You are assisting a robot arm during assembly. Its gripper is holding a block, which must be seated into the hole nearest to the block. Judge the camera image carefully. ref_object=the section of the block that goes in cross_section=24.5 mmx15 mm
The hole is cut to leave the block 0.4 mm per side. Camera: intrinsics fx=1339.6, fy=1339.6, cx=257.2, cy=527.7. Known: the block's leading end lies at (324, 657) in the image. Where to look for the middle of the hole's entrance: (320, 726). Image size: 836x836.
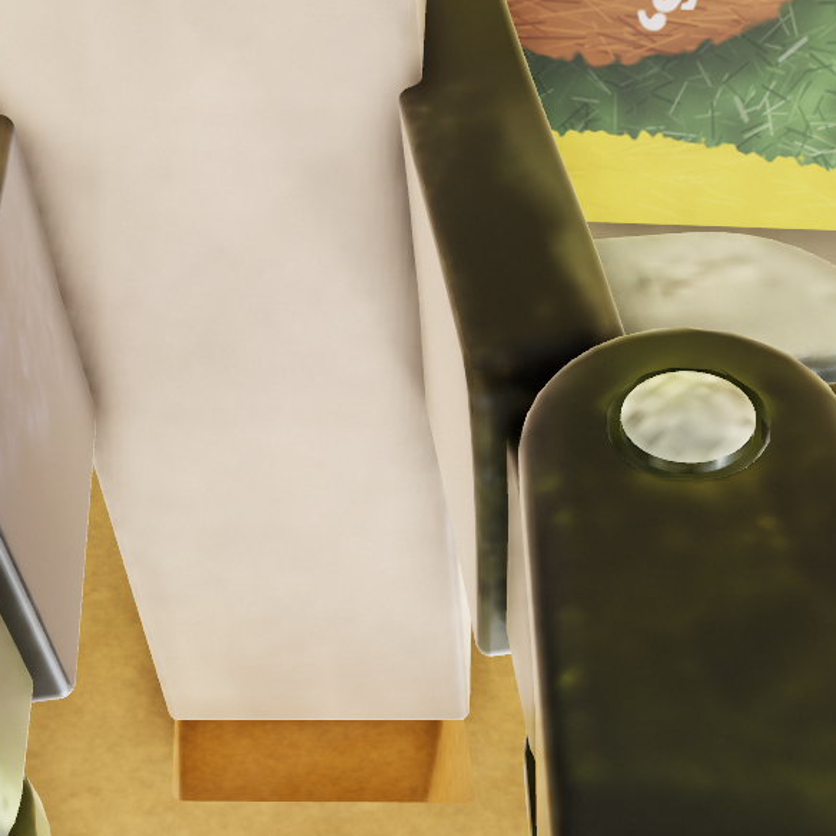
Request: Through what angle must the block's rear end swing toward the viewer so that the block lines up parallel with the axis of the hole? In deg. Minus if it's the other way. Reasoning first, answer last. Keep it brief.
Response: If it were straight, the block would be seen about 41° from end-on
It's seen about 43° from end-on
Its rear end leans 43 - 41 = 2° away from the viewer, so its leading end points toward the viewer
=> 2
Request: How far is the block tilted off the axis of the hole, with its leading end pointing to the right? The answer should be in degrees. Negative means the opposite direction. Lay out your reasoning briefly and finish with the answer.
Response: Leading end at (324, 657)
50 mm back along its center line: (224, 91)
If it were straight, that would be at (380, 96)
The difference has a component of 156.7 px to the left
At about 16.78 px/mm, that's 156.7 / 16.78 = 9.3 mm
Its rear end leans asin(9.3 / 50) = 11° that way, so its leading end points to the right
=> 11
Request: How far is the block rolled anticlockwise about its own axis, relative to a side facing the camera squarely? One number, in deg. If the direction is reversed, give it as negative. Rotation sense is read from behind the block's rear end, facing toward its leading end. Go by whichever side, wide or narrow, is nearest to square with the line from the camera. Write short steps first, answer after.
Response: Across its leading end, its midline runs from (183, 659) to (470, 656)
Square to the camera, that would run from (181, 682) to (467, 632)
So it's rolled about 13° clockwise
=> -13
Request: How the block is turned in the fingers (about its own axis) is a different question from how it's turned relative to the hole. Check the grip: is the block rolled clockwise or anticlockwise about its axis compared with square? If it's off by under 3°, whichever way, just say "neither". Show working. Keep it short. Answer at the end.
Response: Across its leading end, its midline runs from (183, 659) to (470, 656)
Square in the fingers, that would run from (181, 674) to (469, 640)
So it's rolled about 8° clockwise
=> clockwise
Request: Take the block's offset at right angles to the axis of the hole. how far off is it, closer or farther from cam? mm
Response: farther, 1.8 mm
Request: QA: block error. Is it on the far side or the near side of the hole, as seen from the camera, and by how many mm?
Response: Far side, 1.8 mm
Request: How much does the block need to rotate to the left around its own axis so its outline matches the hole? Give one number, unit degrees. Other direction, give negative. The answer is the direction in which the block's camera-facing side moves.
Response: -8
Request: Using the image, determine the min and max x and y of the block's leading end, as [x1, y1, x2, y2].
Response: [168, 593, 471, 725]
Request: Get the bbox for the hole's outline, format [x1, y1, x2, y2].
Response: [171, 656, 477, 802]
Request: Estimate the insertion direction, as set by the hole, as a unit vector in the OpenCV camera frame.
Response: [-0.03, 0.73, 0.69]
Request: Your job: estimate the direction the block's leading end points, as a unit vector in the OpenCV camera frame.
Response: [0.15, 0.74, 0.65]
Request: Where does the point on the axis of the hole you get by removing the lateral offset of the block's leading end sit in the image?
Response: (325, 674)
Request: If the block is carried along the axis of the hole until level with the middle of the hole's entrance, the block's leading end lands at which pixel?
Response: (319, 709)
